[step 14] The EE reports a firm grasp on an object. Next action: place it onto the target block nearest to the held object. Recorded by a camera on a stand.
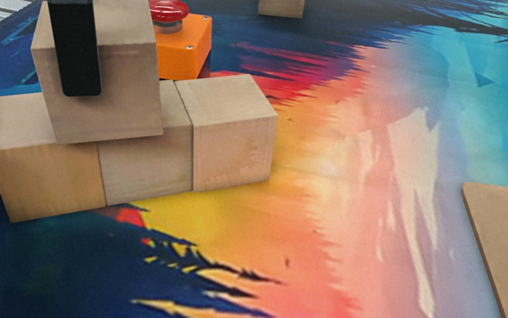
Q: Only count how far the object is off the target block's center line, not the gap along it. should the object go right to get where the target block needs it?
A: yes
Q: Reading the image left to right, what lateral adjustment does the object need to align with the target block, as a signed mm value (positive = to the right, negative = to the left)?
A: +17 mm
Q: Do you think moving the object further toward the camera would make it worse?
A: Yes
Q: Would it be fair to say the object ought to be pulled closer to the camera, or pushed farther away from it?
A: pushed
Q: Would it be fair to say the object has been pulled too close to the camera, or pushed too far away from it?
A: pulled
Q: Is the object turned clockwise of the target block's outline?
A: Yes.
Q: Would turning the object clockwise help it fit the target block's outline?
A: No.
